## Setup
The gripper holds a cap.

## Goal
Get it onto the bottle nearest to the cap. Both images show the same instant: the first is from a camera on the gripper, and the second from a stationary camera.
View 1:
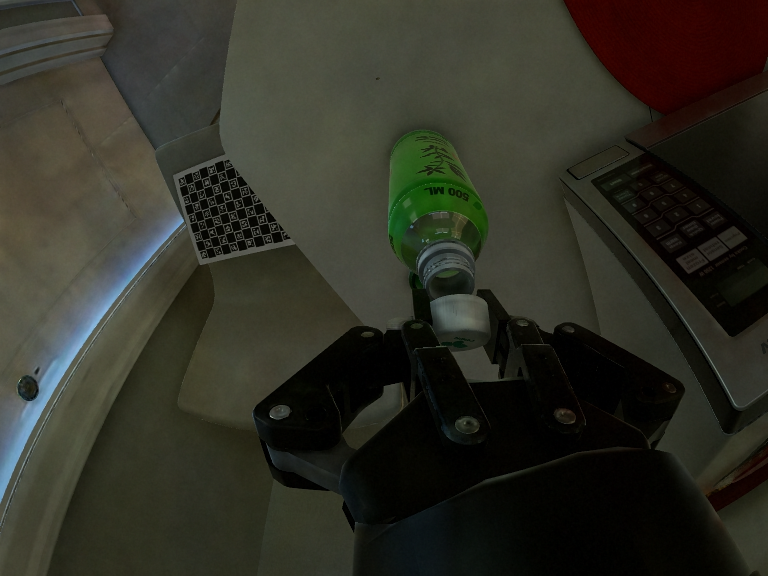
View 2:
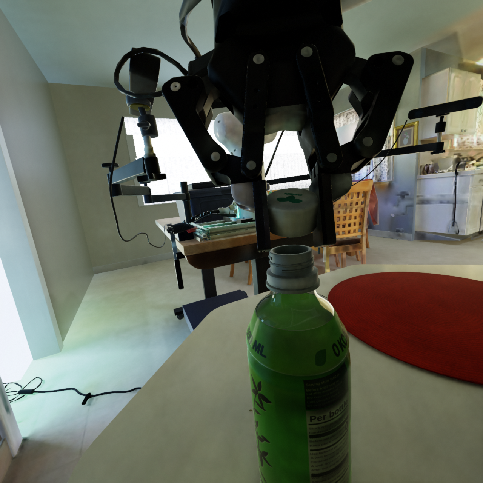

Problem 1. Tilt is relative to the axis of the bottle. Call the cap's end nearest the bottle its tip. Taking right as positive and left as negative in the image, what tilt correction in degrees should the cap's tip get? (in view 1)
-5°

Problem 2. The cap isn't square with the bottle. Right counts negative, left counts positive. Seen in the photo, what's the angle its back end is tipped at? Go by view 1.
5°

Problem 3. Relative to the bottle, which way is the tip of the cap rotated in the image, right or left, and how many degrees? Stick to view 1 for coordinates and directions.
Right, 5 degrees

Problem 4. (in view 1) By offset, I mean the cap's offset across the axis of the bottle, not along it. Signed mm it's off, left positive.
-1.0 mm

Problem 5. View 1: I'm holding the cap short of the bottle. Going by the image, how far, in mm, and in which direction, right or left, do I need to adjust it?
1.0 mm, left

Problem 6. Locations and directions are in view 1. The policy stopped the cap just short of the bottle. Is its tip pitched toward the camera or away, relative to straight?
Its tip is pitched toward the camera.

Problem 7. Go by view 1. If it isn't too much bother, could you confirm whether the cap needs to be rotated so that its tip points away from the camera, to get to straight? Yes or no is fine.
Yes

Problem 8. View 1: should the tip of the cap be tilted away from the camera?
yes
